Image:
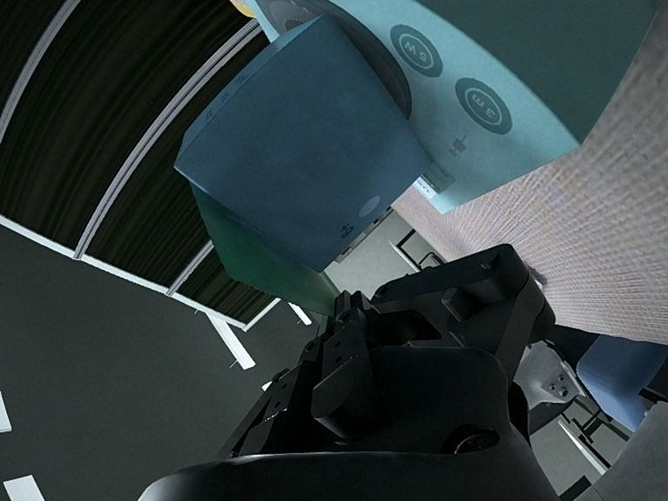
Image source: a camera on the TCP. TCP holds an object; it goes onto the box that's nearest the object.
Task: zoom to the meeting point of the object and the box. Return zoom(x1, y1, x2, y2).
zoom(100, 0, 500, 400)
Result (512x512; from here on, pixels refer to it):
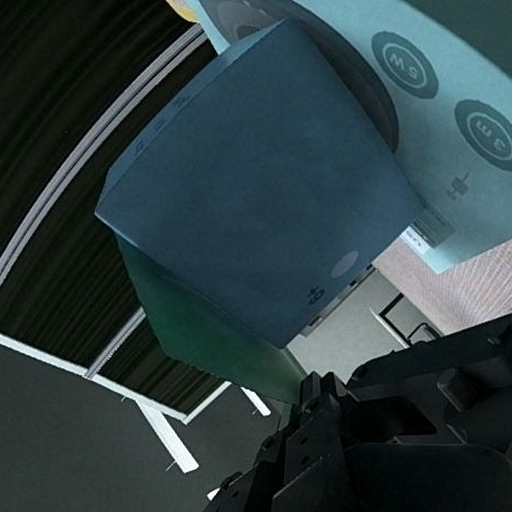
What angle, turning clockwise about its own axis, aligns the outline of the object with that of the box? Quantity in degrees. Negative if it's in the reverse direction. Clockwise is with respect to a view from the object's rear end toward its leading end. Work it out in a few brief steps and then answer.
Across its leading end, its midline runs from [159, 268] to [280, 342]
Matched to the box, that would run from [156, 258] to [287, 352]
So it's rolled about 12° clockwise
Answer: -12
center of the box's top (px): [185, 254]
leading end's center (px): [229, 311]
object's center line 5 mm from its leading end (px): [221, 320]
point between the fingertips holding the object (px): [317, 404]
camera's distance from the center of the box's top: 15.7 cm
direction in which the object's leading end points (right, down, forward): [0.70, -0.70, -0.12]
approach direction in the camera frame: [0.71, -0.70, -0.12]
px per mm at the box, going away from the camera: 0.6
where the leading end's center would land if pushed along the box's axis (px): [234, 305]
